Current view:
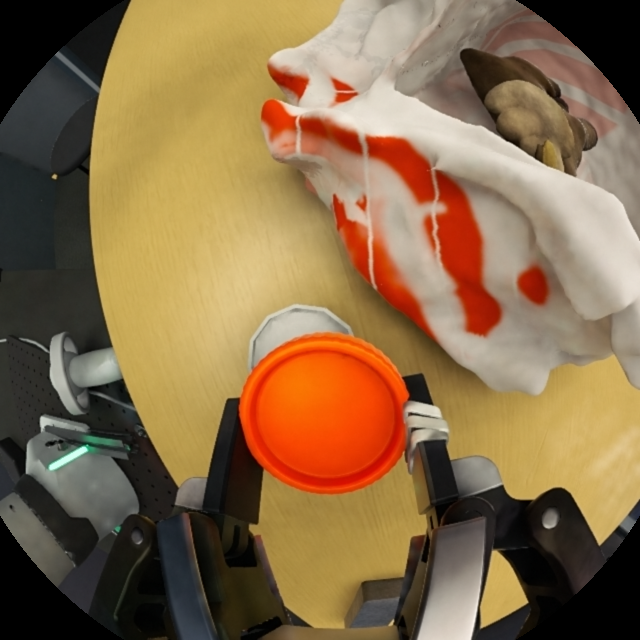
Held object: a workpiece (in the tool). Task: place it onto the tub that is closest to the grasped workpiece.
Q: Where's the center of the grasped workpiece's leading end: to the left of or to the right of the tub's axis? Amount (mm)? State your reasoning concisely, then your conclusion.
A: Leading end at [326, 413], tub at [303, 362]
Gap along the axis ≈ 23.4 mm
Pushed straight on, it lands at [325, 389]
Its miss has a component of 25.7 px right
Scale that way ≈ 2.54 px/mm
Offset = 25.7 / 2.54 = 10.1 mm
=> 10.1 mm right
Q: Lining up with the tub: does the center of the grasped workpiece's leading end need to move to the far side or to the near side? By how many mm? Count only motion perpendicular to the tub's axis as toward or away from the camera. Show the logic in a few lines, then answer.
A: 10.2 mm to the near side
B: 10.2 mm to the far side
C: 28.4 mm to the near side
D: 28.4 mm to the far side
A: Leading end at [326, 413], tub at [303, 362]
Gap along the axis ≈ 23.4 mm
Pushed straight on, it lands at [325, 389]
Its miss has a component of 24.6 px to the far side
Scale that way ≈ 2.42 px/mm
Offset = 24.6 / 2.42 = 10.2 mm
=> A
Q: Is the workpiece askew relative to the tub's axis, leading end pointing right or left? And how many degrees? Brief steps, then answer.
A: Leading end at [326, 413]
10 mm back along its center line: [322, 426]
If it were straight, that would be at [326, 428]
The difference has a component of 4.2 px left
At about 3.61 px/mm, that's 4.2 / 3.61 = 1.2 mm
Its rear end leans asin(1.2 / 10) = 7° that way, so its leading end points right
=> 7° right
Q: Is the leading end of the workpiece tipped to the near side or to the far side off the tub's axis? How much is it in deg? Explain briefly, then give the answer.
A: If it were straight, the workpiece would be seen about 24° from end-on
It's seen about 23° from end-on
Its rear end leans 24 - 23 = 1° to the near side, so its leading end points to the far side
=> 1° to the far side
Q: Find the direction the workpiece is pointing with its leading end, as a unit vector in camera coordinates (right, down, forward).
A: [0.13, -0.02, 0.99]
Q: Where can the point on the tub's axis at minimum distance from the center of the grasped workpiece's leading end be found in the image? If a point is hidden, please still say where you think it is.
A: [297, 379]
